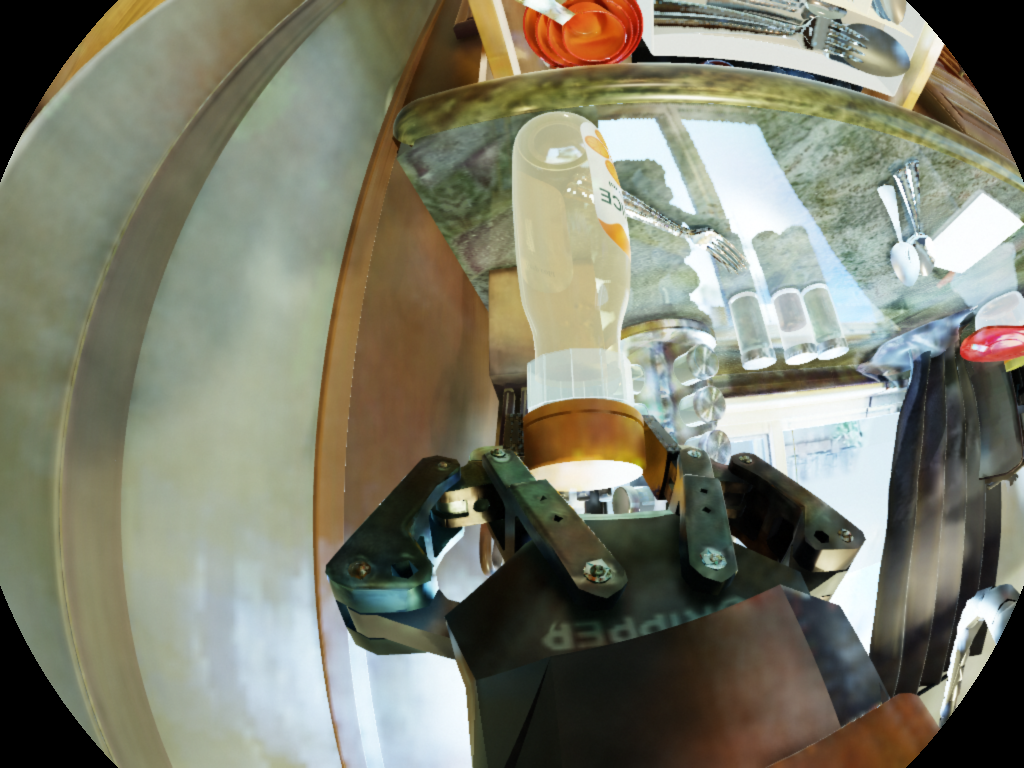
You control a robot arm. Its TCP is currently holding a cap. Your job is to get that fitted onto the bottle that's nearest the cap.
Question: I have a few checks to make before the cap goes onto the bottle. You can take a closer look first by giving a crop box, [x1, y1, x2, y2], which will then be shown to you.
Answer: [520, 310, 720, 510]
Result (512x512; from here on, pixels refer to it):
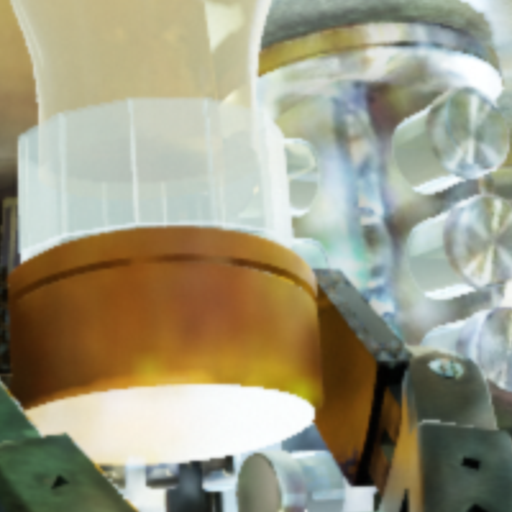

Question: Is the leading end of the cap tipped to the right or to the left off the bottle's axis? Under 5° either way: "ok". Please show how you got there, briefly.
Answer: Leading end at [156, 295]
20 mm back along its center line: [161, 408]
If it were straight, that would be at [161, 413]
The difference has a component of 0.0 px to the left
At about 6.1 px/mm, that's 0.0 / 6.1 = 0.0 mm
Its rear end leans asin(0.0 / 20) = 0° that way
Final answer: ok

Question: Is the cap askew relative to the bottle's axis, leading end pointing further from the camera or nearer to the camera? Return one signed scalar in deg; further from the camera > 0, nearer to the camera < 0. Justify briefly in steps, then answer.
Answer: If it were straight, the cap would be seen about 80° from end-on
It's seen about 67° from end-on
Its rear end leans 80 - 67 = 13° nearer to the camera, so its leading end points further from the camera
Final answer: 13

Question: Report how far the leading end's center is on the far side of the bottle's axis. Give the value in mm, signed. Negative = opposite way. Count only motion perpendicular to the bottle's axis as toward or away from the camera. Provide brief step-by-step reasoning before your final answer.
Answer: Leading end at [156, 295], bottle at [154, 257]
Gap along the axis ≈ 7.1 mm
Pushed straight on, it lands at [154, 254]
Its miss has a component of 3.1 px nearer to the camera
Scale that way ≈ 1.25 px/mm
Offset = 3.1 / 1.25 = 2.5 mm
Final answer: -2.5

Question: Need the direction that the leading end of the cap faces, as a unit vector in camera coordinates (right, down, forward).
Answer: [0.03, -0.87, 0.49]

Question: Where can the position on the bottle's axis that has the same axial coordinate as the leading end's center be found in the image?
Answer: [157, 297]

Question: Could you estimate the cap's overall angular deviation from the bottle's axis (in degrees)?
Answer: 13°
